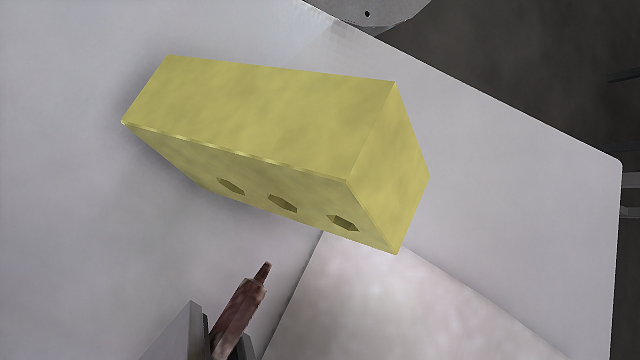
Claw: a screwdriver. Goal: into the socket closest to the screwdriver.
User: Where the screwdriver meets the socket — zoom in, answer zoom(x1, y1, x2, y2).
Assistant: zoom(160, 110, 410, 360)
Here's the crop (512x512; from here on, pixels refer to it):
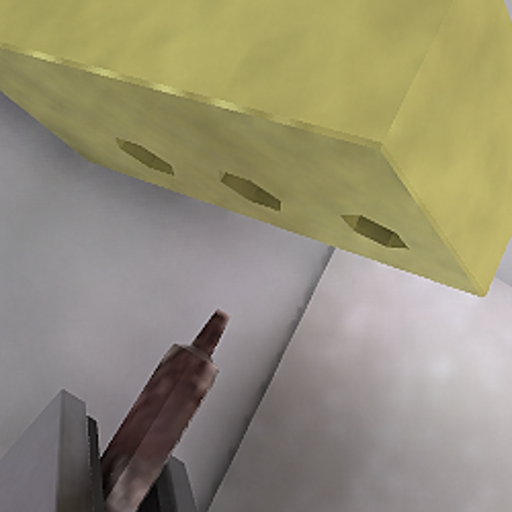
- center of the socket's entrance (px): (250, 191)
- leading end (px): (224, 313)
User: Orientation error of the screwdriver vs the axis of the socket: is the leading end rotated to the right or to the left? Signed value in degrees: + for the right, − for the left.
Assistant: 4
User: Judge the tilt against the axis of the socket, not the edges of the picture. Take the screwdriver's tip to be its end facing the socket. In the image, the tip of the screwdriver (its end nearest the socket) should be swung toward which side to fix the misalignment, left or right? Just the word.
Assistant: left
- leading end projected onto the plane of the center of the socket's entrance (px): (279, 206)
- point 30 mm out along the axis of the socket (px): (145, 386)
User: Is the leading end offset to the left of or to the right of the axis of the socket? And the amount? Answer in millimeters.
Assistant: 4.7 mm right
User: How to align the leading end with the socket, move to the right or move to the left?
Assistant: left
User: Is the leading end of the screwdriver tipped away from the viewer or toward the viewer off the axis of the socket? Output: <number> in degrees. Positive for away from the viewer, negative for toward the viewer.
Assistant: 2
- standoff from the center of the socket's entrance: 16.8 mm
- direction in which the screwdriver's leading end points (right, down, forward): [0.49, -0.80, 0.35]
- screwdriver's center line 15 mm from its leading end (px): (163, 411)
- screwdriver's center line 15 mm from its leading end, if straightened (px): (170, 415)
